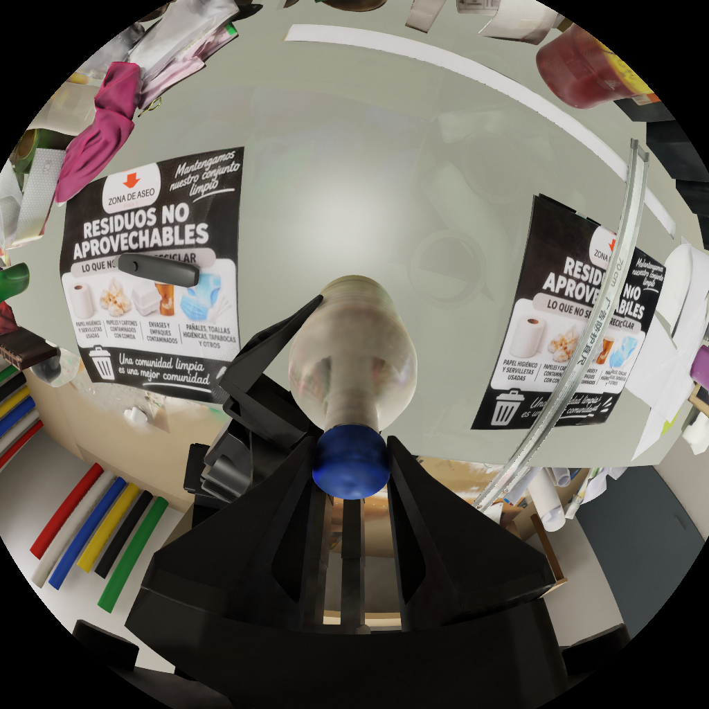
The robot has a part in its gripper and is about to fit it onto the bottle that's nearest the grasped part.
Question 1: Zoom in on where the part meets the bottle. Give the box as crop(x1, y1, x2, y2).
crop(300, 380, 410, 490)
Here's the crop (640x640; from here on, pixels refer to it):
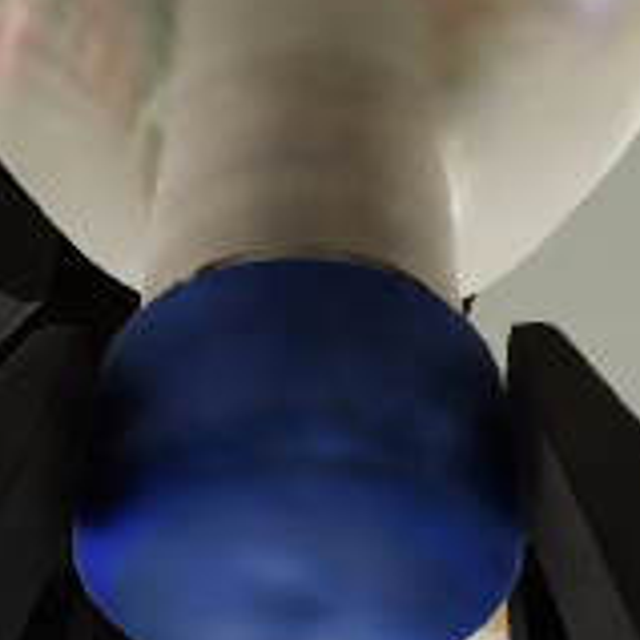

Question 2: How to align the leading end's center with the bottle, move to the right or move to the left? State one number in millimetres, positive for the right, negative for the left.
0.0

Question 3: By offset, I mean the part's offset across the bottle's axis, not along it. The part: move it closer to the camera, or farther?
Farther

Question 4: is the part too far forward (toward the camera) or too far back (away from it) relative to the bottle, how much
too far forward, 1.7 mm

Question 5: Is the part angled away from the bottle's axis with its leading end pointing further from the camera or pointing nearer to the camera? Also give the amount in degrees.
further, 1°
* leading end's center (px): (298,413)
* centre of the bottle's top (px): (300,371)
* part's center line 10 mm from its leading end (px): (298,521)
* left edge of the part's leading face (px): (92,408)
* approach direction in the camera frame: [0.01, -0.44, 0.90]

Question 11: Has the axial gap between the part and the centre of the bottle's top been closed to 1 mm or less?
no
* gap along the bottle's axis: 5.9 mm
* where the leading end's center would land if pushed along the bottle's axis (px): (300,354)
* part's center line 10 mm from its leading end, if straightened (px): (296,523)
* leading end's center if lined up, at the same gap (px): (299,430)
